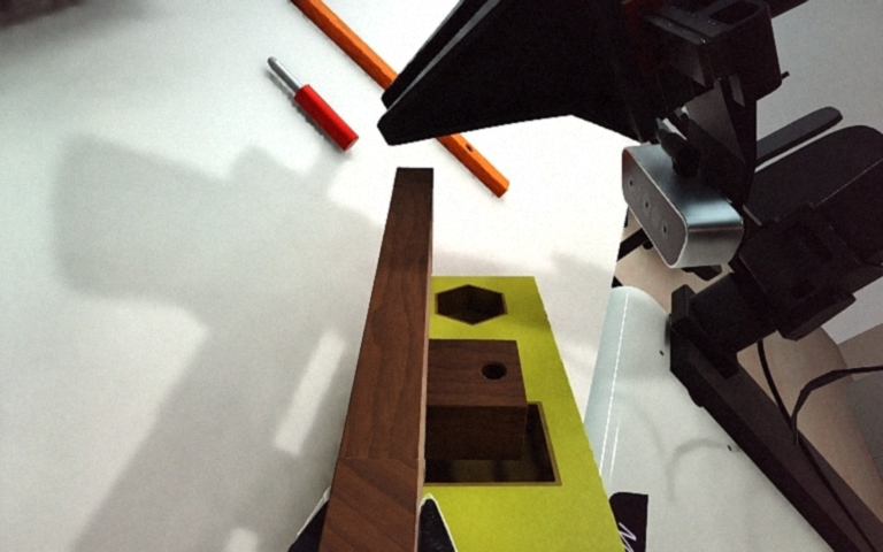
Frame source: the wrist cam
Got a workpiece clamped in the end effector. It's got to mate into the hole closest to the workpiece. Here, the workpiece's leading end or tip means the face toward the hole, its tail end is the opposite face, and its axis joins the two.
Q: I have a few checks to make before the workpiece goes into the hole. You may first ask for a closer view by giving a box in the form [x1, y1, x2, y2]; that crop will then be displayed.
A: [300, 222, 630, 552]
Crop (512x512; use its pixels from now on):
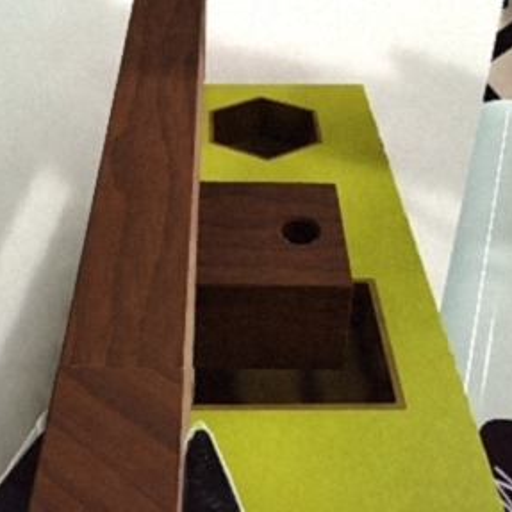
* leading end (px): (250, 310)
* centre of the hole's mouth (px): (287, 338)
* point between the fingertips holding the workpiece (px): (126, 474)
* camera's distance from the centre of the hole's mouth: 17.2 cm
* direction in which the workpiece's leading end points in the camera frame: [-0.02, 0.86, 0.52]
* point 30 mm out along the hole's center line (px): (294, 206)
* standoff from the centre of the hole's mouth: 3.0 mm
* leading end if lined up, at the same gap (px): (288, 326)
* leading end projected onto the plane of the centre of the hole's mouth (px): (249, 323)
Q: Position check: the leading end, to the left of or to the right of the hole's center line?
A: left
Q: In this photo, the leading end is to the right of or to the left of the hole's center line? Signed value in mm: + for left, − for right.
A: 7.1
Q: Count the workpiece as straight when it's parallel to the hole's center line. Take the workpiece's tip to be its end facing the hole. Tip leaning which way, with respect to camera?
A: Away from the camera.
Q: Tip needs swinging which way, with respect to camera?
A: Toward the camera.
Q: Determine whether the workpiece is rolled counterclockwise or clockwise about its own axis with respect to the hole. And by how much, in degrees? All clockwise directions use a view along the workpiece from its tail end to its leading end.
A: clockwise, 1°
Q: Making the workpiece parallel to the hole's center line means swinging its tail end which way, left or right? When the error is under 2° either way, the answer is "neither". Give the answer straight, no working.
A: neither
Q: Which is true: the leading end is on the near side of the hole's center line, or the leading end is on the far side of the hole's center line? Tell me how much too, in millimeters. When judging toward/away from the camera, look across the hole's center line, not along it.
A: far side, 3.4 mm
